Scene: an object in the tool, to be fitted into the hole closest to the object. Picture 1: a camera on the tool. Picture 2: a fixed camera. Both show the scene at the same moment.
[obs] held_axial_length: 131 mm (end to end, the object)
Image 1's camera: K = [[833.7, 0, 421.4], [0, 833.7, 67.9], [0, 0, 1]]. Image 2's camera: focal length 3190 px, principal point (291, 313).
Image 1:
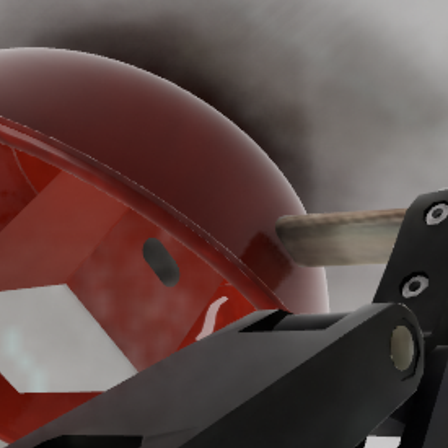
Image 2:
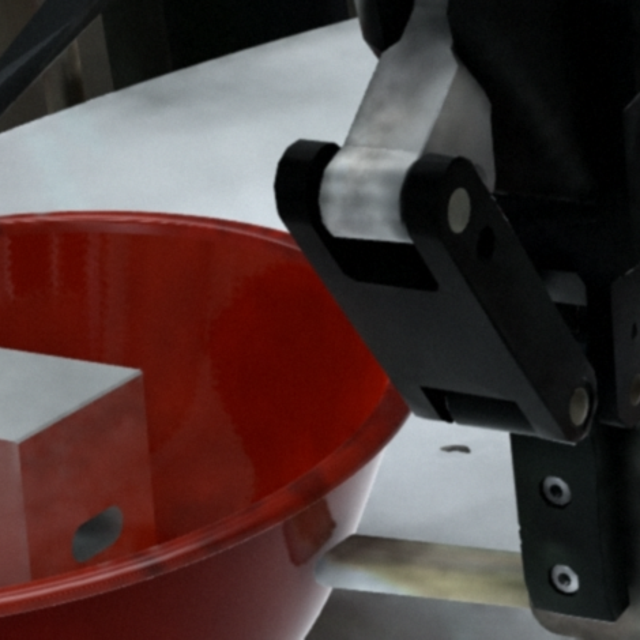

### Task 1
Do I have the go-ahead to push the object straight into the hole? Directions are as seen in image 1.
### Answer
Not yet. Swing the object's back end 3 degrees toward the top of the picture and 3 degrees further from the camera, pivoting on its leading end. Shift the object 0.001 m toward the bottom of the picture and 0.003 m further from the camera. Then slide it straight in.
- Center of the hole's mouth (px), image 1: (161, 262)
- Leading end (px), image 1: (289, 242)
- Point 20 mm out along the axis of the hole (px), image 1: (220, 255)
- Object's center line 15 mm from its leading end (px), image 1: (341, 239)
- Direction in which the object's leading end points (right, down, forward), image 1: [-0.83, 0.15, 0.54]
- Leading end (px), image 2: (333, 559)
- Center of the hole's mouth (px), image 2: (97, 534)
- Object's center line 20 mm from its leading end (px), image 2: (441, 570)
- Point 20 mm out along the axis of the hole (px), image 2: (197, 553)
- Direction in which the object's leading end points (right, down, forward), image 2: [-0.84, -0.04, 0.54]
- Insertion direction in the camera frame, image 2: [-0.85, -0.12, 0.52]
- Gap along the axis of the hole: 0.044 m
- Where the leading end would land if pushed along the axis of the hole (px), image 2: (106, 517)
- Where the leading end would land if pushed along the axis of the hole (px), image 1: (151, 259)
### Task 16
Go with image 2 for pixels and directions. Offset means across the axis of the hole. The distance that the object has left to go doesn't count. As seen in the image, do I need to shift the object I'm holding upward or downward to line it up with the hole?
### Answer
downward
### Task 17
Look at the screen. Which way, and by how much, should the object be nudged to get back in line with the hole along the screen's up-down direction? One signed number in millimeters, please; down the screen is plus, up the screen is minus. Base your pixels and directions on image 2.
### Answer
+3 mm
